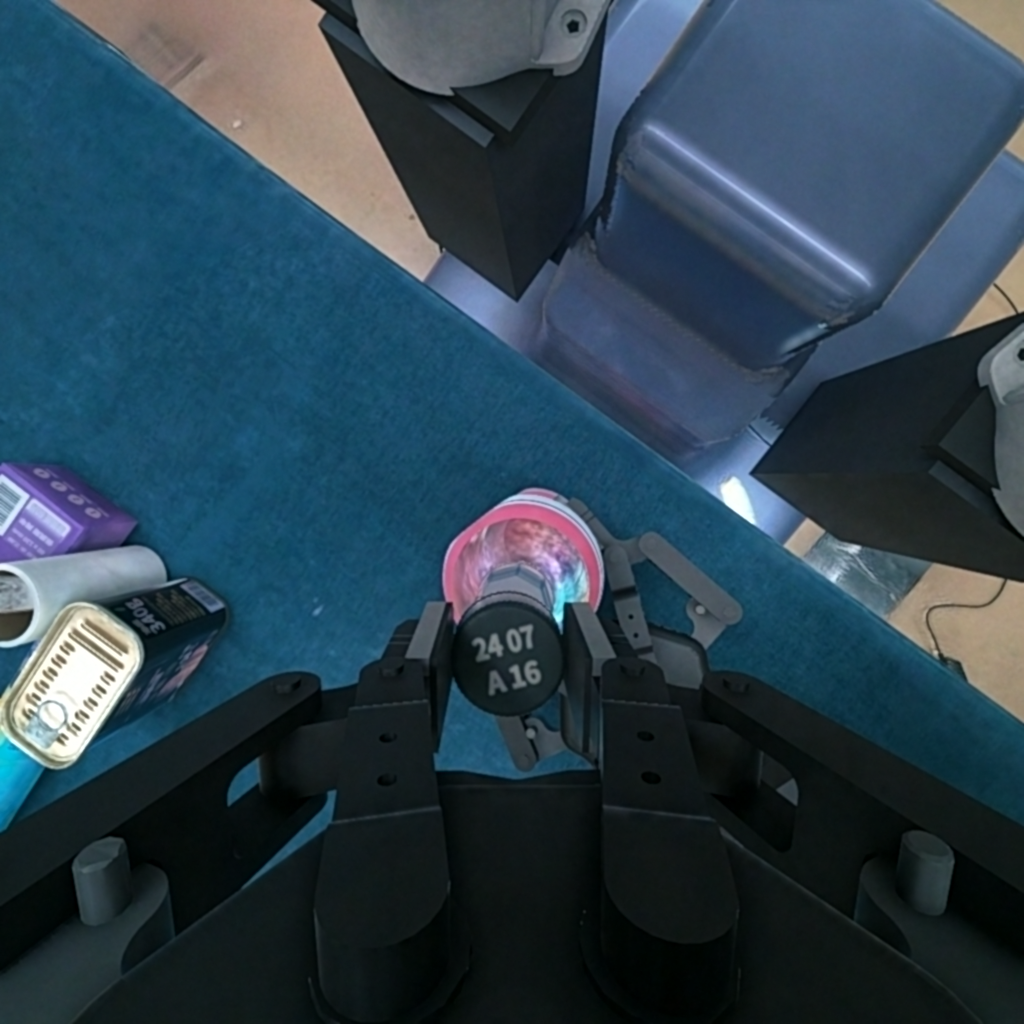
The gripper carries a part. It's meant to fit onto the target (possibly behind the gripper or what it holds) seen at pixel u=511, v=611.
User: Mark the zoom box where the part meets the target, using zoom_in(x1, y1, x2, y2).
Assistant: zoom_in(390, 510, 590, 710)
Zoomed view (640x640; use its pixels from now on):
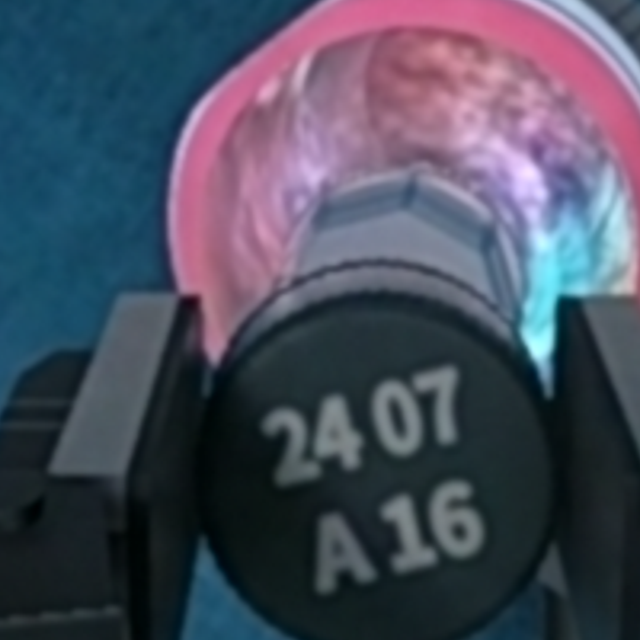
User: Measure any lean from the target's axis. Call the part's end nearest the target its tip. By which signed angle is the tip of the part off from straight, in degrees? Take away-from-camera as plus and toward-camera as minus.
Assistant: +5.6°
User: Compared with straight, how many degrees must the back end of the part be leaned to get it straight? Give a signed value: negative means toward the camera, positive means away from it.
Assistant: +5.6°
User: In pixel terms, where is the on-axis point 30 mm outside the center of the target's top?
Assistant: [362, 415]
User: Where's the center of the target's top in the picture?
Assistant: [389, 325]
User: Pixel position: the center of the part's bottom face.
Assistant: [376, 427]
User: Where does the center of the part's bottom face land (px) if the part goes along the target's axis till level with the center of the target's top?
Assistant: [389, 380]
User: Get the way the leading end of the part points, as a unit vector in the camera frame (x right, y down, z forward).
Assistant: [-0.02, 0.01, 1.00]
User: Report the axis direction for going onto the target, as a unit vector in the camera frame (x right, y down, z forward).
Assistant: [0.07, -0.06, 1.00]
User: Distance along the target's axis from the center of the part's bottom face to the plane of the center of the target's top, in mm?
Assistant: Can't tell exactly when looking along the axis: about 4 to 23 mm. A look from the side would settle it.
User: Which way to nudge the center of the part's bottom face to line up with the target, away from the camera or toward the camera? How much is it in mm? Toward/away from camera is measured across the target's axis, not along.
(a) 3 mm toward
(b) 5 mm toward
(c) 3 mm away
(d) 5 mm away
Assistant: b
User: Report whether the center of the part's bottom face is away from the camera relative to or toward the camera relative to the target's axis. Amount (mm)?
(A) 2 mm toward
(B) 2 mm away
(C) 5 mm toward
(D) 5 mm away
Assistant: D
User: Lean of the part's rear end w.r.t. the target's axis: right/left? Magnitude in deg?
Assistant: Right, 4.1°
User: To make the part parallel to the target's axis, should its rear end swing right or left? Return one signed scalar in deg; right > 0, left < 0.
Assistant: -4.1
